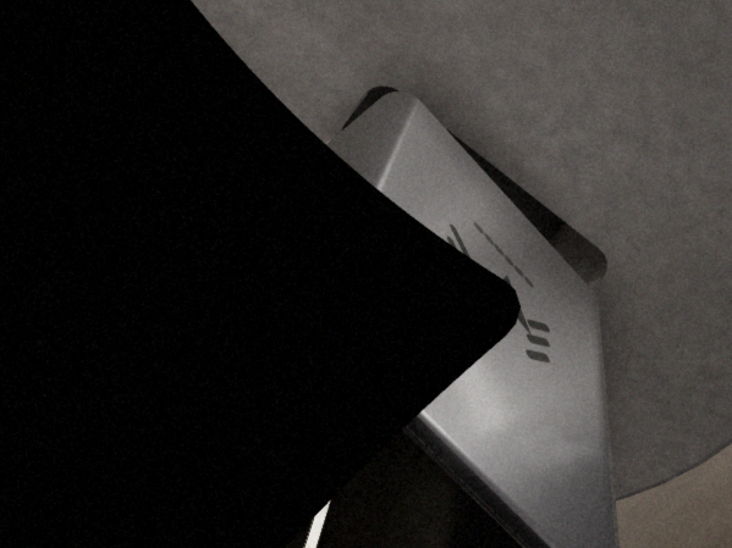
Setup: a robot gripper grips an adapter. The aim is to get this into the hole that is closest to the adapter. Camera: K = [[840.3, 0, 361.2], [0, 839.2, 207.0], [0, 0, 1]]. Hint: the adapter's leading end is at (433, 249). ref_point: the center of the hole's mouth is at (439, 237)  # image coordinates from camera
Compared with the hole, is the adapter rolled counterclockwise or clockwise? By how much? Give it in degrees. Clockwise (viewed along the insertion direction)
Clockwise, 11.1°

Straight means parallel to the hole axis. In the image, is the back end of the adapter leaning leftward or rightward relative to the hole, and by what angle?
Rightward, 3.2°

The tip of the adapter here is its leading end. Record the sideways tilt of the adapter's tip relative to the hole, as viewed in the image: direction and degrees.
Left, 3.2°

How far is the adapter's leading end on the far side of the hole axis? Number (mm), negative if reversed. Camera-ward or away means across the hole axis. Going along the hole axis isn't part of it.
-3.2

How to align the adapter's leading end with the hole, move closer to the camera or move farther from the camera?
Farther

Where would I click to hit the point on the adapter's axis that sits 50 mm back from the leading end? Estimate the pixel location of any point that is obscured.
(362, 525)

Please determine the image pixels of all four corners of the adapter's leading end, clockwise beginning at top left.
(263, 196), (402, 77), (608, 304), (459, 394)

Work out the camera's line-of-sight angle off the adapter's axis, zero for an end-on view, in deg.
30.0°

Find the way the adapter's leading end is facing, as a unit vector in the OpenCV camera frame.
[0.20, -0.44, 0.88]

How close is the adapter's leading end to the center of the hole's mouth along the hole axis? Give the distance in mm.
10.0 mm

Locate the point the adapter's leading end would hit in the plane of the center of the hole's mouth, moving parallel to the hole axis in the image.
(445, 219)
